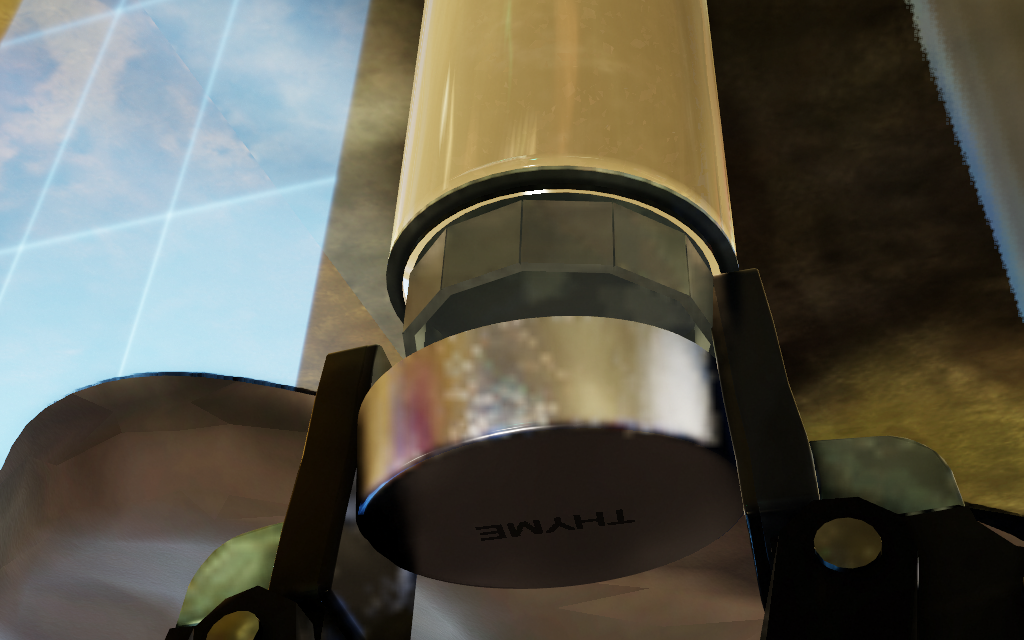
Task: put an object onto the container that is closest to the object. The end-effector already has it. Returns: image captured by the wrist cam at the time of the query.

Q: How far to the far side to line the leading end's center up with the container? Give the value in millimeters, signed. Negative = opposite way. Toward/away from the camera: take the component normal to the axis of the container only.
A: -3.2
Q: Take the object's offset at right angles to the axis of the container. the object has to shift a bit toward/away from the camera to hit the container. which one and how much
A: toward, 3.2 mm
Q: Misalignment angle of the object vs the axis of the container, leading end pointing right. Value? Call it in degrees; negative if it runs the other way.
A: -6
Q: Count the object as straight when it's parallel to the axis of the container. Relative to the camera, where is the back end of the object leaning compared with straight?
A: Away from the camera
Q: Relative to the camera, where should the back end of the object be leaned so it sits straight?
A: Toward the camera
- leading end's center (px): [545, 420]
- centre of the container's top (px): [560, 361]
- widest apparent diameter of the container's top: 317 px
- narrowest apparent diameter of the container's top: 177 px
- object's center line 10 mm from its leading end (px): [553, 499]
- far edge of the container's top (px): [558, 440]
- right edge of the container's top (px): [721, 364]
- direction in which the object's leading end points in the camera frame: [-0.07, -0.82, 0.56]
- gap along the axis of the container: 6.2 mm
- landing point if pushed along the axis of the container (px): [546, 376]
